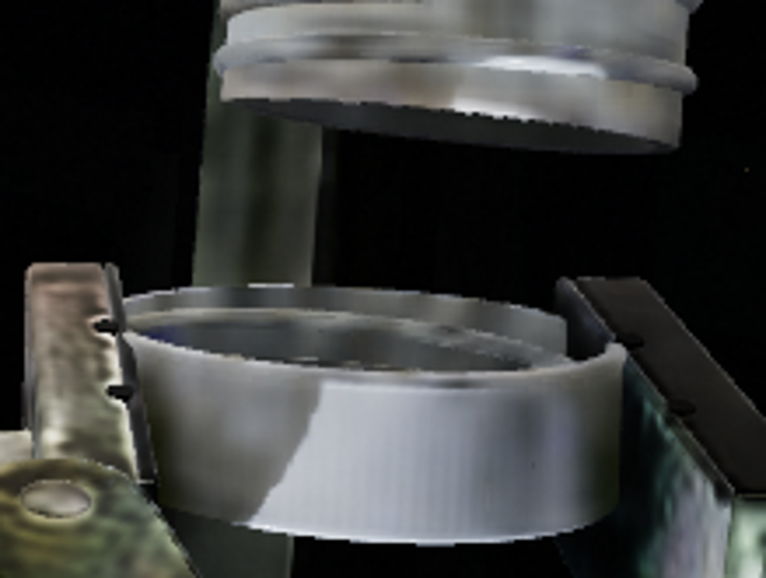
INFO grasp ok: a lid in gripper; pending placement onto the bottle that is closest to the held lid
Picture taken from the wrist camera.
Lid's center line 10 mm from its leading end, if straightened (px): (342, 456)
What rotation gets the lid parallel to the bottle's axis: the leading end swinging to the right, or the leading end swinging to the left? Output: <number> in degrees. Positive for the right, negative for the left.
4
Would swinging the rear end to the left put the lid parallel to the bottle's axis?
Yes
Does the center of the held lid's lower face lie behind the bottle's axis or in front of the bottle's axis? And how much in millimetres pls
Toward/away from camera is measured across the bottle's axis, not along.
Unclear from this view: probably between 12.0 mm in front and 4.0 mm behind. I'd look again from closer, or from another side.
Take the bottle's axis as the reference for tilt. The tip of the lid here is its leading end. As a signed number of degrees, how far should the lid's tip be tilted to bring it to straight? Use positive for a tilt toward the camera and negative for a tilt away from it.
-8°
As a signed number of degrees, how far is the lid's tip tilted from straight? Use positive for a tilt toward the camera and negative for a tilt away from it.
+8°
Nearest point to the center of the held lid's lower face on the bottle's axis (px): (426, 334)
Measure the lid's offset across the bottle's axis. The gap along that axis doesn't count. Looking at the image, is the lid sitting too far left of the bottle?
Yes
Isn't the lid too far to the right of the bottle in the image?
No
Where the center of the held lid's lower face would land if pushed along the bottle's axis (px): (372, 119)
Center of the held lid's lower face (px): (354, 324)
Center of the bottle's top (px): (443, 126)
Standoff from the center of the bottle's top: 16.0 mm
